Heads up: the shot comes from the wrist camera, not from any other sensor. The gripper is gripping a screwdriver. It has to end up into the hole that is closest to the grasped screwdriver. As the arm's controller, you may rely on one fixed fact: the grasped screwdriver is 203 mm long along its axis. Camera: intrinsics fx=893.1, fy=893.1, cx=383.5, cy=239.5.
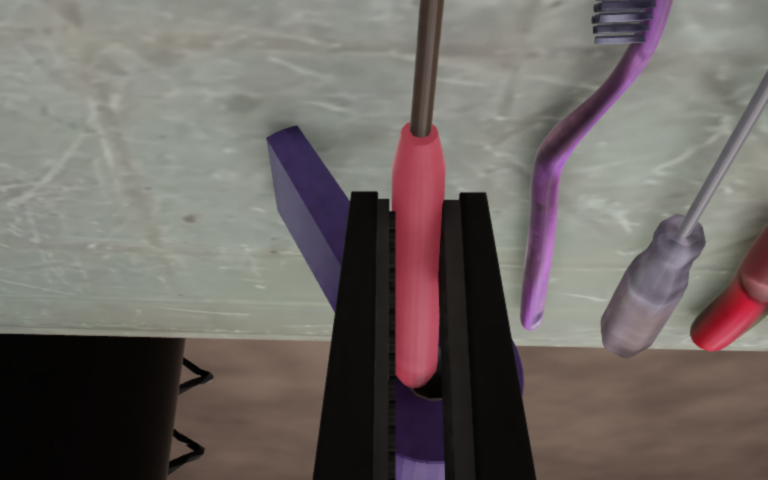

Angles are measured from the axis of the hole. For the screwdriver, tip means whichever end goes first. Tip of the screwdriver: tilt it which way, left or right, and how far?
2.5° to the left
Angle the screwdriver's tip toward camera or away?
away
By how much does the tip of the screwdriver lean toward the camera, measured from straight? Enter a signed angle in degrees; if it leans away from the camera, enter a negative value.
9.8°
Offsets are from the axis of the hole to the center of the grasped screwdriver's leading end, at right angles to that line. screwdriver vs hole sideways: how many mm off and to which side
4 mm, left
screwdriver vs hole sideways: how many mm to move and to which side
4 mm, right
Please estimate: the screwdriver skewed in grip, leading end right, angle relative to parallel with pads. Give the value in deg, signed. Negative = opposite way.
-0.8
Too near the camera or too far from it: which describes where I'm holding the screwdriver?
Too near the camera.
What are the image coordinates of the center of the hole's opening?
(433, 373)
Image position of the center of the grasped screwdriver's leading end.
(414, 374)
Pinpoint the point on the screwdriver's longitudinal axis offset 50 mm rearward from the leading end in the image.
(423, 224)
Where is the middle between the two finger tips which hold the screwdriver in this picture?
(417, 243)
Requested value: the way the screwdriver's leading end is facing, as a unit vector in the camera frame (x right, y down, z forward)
[-0.01, 0.65, 0.76]
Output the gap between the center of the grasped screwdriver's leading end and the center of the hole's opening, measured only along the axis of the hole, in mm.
2 mm
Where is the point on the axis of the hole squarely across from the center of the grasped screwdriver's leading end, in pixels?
(433, 369)
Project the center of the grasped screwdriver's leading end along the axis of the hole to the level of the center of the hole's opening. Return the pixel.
(413, 377)
